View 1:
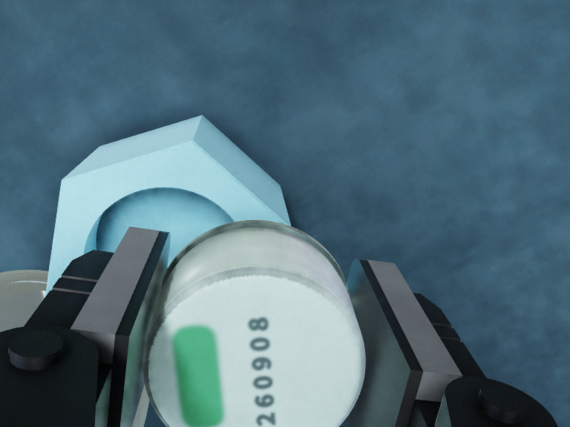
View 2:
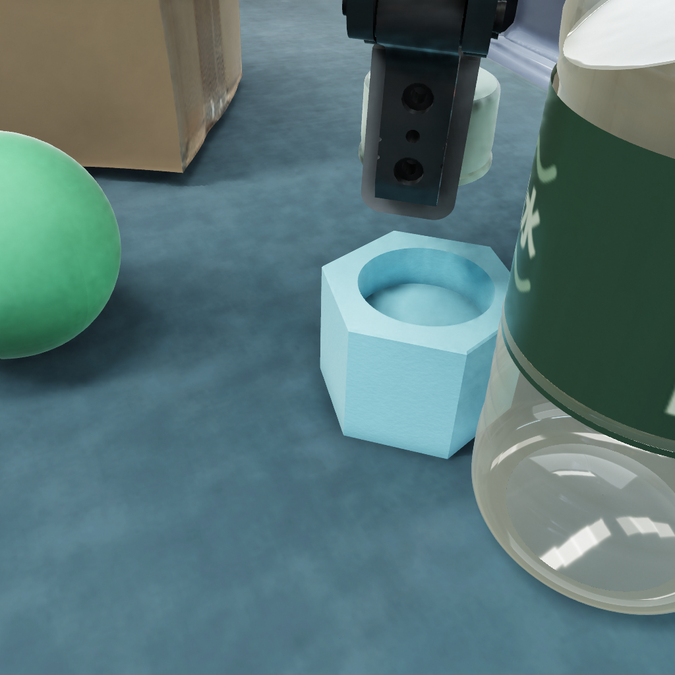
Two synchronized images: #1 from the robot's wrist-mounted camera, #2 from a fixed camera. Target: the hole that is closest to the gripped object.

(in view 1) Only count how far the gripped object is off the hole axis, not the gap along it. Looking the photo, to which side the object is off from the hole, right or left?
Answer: Right
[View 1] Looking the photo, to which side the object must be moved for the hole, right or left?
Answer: Left
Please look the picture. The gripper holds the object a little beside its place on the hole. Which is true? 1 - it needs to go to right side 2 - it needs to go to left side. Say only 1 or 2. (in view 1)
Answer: 2
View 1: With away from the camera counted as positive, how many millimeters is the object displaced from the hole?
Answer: -5 mm
